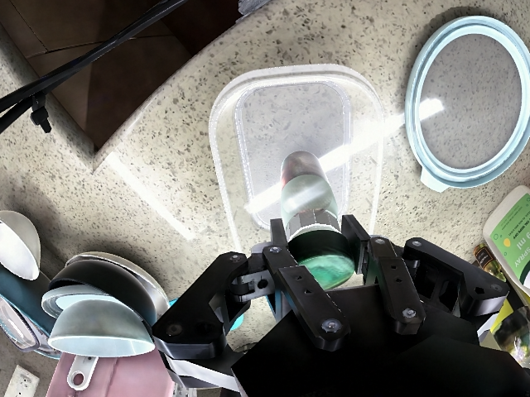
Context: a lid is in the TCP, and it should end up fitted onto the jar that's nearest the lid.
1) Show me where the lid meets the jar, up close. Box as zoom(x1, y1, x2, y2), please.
zoom(290, 190, 390, 290)
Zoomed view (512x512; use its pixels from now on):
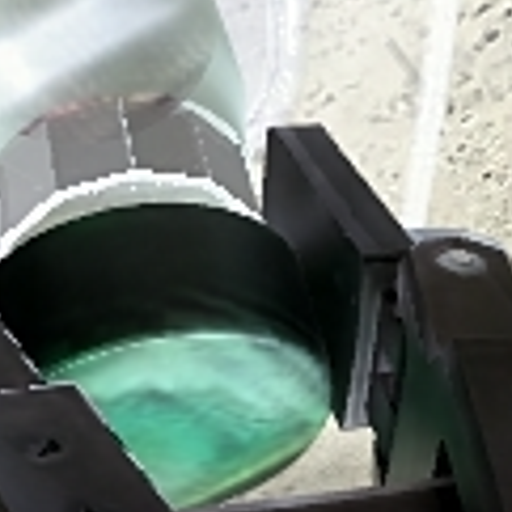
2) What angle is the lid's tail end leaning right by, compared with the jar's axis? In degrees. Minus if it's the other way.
1
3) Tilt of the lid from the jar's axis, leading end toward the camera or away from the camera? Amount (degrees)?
Toward, 9°
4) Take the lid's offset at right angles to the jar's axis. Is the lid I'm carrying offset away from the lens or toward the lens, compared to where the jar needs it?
It's offset toward the lens.
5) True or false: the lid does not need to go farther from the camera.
False
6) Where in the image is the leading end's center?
(133, 316)
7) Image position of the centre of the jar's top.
(131, 283)
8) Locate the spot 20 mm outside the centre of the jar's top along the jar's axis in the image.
(153, 404)
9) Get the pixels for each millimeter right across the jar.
8.1
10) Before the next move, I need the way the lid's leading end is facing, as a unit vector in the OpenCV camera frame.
[-0.04, -0.67, 0.74]
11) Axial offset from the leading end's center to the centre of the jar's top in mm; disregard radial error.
8.5 mm
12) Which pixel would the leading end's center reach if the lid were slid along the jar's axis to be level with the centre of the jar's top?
(124, 267)
